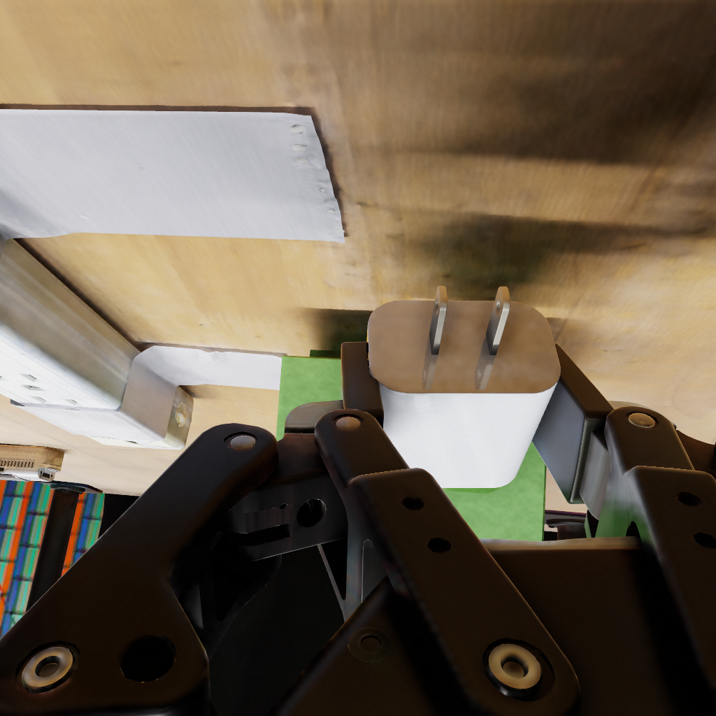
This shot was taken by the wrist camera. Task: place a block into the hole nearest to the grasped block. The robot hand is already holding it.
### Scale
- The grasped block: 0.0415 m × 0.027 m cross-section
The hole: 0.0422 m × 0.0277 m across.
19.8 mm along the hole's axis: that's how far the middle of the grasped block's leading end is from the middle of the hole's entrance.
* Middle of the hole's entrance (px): (440, 443)
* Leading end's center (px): (438, 443)
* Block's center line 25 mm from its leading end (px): (451, 388)
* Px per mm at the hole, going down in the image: 3.4
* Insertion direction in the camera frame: [0.13, 0.10, 0.99]
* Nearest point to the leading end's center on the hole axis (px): (439, 445)
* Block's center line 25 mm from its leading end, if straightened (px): (438, 446)
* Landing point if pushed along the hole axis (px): (439, 441)
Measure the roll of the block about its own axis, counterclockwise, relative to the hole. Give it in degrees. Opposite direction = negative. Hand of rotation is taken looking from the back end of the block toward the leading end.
6.4
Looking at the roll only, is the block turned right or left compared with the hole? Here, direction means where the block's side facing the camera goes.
Right
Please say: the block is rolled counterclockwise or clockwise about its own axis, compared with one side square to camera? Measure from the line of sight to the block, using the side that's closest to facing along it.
Counterclockwise
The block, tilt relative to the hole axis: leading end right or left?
Left
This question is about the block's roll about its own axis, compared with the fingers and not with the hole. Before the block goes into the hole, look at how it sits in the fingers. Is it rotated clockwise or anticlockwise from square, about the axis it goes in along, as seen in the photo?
It's rotated clockwise from square.
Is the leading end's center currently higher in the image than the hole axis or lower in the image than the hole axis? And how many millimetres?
0 mm
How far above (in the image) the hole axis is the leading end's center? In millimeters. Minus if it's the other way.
0
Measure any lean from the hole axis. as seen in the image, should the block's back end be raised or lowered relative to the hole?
it should be lowered.
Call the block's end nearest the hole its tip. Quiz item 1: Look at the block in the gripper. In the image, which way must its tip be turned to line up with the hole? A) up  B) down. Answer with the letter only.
A
